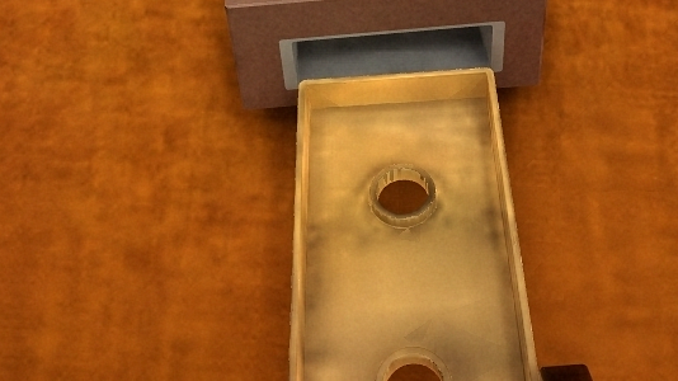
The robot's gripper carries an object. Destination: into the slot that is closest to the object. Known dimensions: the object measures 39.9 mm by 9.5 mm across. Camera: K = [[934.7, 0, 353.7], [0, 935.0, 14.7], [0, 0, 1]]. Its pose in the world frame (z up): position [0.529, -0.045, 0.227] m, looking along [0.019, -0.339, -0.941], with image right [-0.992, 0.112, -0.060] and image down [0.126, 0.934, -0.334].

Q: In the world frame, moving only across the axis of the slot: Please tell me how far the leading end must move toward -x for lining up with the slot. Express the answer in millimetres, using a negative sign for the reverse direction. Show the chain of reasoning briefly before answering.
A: Move to the right ≈ 0.3 mm, along [-1.00, -0.01, 0.02]
Move further from the camera ≈ 0.4 mm, along [-0.02, 0.53, -0.85]
x: 0.3 × -1.0 + 0.4 × -0.02 = -0.3 mm
Answer: 0.3
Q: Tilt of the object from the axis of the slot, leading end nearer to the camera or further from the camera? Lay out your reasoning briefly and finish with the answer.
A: If it were straight, the object would be seen about 43° from end-on
It's seen about 50° from end-on
Its rear end leans 50 - 43 = 7° further from the camera, so its leading end points nearer to the camera
Answer: nearer
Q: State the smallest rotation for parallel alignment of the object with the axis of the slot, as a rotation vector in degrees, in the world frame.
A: [7, -2, 3]
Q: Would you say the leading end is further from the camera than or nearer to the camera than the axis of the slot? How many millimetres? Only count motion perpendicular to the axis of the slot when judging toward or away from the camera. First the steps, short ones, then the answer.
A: Leading end at (396, 87), slot at (393, 56)
Gap along the axis ≈ 10.5 mm
Pushed straight in, it lands at (391, 55)
Its miss has a component of 1.3 px nearer to the camera
Scale that way ≈ 3.49 px/mm
Offset = 1.3 / 3.49 = 0.4 mm
Answer: nearer, 0.4 mm
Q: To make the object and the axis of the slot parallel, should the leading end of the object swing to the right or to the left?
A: left
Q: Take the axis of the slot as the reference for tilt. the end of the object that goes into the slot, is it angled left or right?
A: right
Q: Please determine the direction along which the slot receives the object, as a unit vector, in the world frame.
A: [0.00, -0.85, -0.53]
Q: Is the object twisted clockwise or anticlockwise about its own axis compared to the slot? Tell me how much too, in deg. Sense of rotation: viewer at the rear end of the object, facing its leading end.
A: anticlockwise, 2°
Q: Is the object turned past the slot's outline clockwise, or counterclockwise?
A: counterclockwise
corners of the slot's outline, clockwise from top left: (291, 41), (492, 24), (490, 69), (297, 86)
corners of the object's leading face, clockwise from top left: (298, 79), (492, 66), (492, 95), (304, 108)
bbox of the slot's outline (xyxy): [291, 24, 492, 86]
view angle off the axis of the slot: 41°
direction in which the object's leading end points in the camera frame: [-0.01, -0.71, 0.70]
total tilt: 8°
